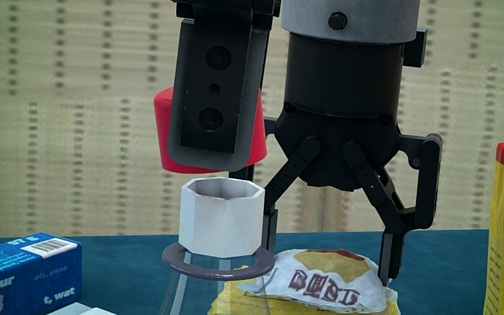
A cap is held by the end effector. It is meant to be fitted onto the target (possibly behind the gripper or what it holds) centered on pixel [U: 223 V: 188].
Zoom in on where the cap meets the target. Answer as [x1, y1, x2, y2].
[100, 110, 300, 310]
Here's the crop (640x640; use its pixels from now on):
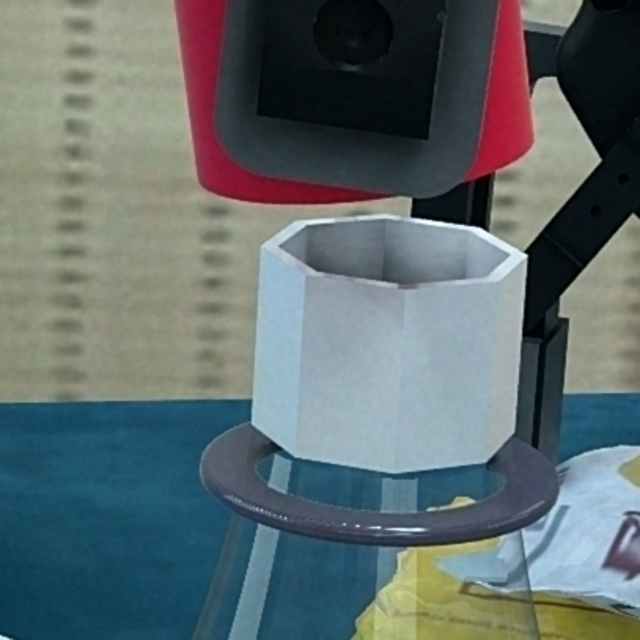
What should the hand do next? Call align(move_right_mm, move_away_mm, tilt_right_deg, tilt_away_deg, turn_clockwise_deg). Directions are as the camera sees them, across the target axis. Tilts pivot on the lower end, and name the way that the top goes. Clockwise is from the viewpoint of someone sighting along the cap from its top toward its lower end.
align(3.1, 13.5, 10, 0, 0)
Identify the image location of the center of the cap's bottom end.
(365, 155)
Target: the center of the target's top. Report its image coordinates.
(394, 250)
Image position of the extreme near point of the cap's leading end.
(362, 201)
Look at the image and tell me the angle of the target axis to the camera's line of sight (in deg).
74 deg
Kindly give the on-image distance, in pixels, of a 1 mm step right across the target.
10.7
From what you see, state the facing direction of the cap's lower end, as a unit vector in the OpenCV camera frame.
[0.11, 0.96, 0.25]
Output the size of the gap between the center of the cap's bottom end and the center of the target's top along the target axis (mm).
12.5 mm
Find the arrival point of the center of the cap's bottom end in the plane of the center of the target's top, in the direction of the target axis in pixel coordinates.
(357, 290)
